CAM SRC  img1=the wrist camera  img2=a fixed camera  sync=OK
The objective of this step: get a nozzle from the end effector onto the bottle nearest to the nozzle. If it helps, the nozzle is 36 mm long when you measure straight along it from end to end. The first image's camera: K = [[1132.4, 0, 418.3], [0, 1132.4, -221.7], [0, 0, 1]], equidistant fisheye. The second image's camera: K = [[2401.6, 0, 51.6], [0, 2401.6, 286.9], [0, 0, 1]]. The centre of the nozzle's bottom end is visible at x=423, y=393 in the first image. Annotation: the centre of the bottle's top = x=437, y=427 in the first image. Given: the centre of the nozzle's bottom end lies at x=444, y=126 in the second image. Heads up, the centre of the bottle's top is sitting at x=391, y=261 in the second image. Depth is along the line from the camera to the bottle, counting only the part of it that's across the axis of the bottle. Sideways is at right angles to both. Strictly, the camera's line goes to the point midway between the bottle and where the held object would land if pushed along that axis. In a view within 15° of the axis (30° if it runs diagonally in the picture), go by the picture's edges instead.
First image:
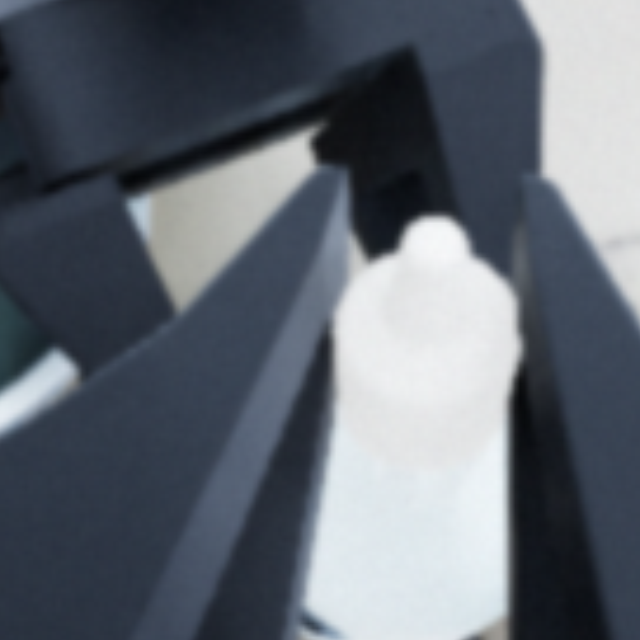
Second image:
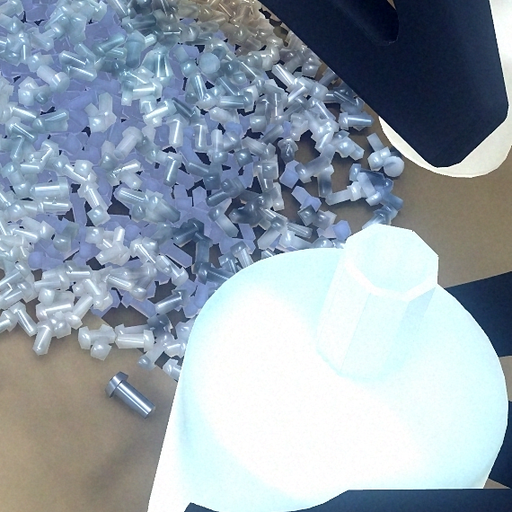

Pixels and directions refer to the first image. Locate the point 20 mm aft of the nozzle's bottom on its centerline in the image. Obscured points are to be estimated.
x=423, y=317

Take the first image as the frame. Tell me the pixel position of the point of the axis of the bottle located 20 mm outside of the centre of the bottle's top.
x=459, y=371

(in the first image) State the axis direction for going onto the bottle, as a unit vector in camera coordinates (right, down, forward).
[-0.10, 0.77, 0.64]

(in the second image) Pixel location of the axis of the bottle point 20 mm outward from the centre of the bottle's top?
x=429, y=161

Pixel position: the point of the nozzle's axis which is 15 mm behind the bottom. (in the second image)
x=486, y=40

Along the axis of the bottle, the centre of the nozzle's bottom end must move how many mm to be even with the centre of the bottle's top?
21 mm

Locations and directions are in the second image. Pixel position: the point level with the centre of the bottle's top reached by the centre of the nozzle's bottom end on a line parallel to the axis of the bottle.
x=403, y=235

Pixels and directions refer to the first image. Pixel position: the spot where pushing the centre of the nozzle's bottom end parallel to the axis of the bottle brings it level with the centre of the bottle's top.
x=403, y=451

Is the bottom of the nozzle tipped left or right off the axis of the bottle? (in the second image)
left

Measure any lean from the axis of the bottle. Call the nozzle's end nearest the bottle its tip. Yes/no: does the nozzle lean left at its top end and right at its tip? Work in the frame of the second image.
no

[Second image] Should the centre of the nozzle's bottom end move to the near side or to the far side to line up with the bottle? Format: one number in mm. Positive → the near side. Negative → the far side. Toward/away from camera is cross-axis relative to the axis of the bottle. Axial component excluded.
+5

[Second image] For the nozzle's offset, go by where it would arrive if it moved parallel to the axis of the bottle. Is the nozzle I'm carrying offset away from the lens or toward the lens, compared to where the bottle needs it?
It's offset away from the lens.

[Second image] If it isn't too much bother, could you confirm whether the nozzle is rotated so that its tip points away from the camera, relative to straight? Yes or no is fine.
No

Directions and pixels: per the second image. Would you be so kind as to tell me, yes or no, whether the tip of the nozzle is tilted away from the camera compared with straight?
No
